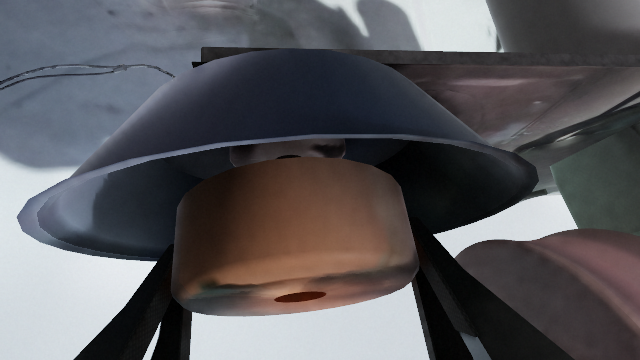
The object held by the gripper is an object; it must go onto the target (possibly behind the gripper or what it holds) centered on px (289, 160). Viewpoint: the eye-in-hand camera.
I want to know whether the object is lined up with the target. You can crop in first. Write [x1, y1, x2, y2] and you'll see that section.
[130, 40, 450, 360]
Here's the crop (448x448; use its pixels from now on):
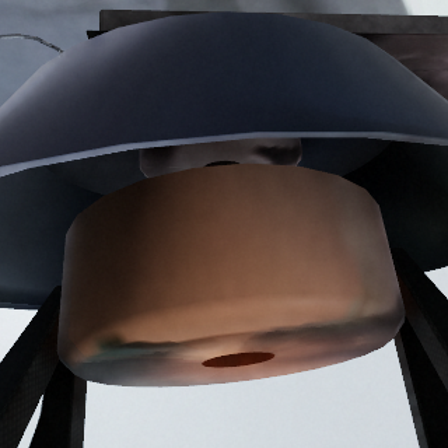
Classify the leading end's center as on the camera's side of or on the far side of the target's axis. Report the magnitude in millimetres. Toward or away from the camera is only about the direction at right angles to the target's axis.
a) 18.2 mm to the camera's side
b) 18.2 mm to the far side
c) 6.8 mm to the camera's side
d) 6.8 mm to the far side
c
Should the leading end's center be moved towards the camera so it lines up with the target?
no
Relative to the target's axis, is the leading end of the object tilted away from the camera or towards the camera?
away
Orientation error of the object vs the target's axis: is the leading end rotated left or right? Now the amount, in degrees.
0°
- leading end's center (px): [228, 244]
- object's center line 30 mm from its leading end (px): [237, 345]
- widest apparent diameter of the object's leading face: 314 px
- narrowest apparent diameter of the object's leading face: 125 px
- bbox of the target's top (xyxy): [143, 134, 299, 195]
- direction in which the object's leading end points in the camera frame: [-0.12, -0.88, 0.46]
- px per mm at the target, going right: 3.0
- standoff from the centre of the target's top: 27.5 mm
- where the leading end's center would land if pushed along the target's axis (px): [221, 161]
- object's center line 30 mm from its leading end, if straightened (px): [237, 347]
